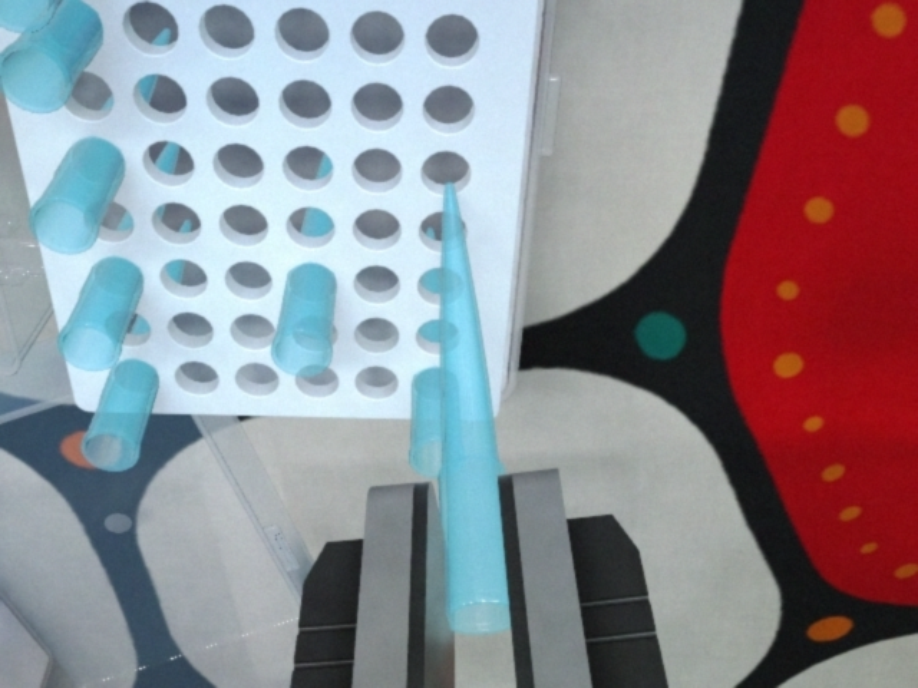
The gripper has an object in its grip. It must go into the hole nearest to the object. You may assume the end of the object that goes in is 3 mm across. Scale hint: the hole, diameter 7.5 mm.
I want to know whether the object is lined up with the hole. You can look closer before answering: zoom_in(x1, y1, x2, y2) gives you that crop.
zoom_in(320, 140, 580, 400)
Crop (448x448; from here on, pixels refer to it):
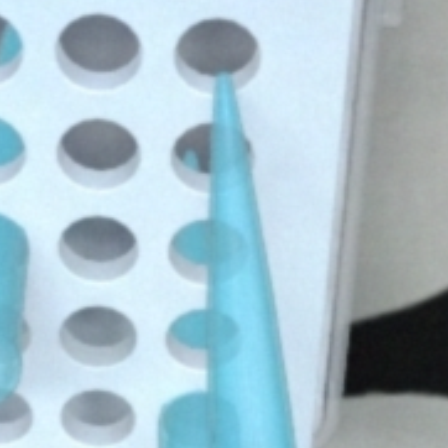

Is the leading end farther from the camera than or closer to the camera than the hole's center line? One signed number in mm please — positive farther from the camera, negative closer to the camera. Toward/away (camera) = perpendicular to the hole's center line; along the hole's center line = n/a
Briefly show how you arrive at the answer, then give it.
Leading end at (223, 77), hole at (217, 58)
Gap along the axis ≈ 0.3 mm
Pushed straight in, it lands at (223, 75)
Its miss has a component of 17.4 px farther from the camera
Scale that way ≈ 9.96 px/mm
Offset = 17.4 / 9.96 = 1.7 mm
Final answer: +1.7

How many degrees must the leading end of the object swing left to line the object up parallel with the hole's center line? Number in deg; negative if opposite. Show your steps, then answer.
Leading end at (223, 77)
30 mm back along its center line: (243, 337)
If it were straight, that would be at (228, 265)
The difference has a component of 13.8 px right
At about 12.81 px/mm, that's 13.8 / 12.81 = 1.1 mm
Its tail end leans asin(1.1 / 30) = 2° that way, so its leading end points left
Final answer: -2

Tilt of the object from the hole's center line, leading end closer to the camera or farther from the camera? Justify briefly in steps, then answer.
If it were straight, the object would be seen about 28° from end-on
It's seen about 43° from end-on
Its tail end leans 43 - 28 = 15° farther from the camera, so its leading end points closer to the camera
Final answer: Closer
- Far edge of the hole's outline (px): (218, 96)
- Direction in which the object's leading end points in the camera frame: [-0.06, -0.78, 0.62]
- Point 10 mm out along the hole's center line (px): (218, 113)
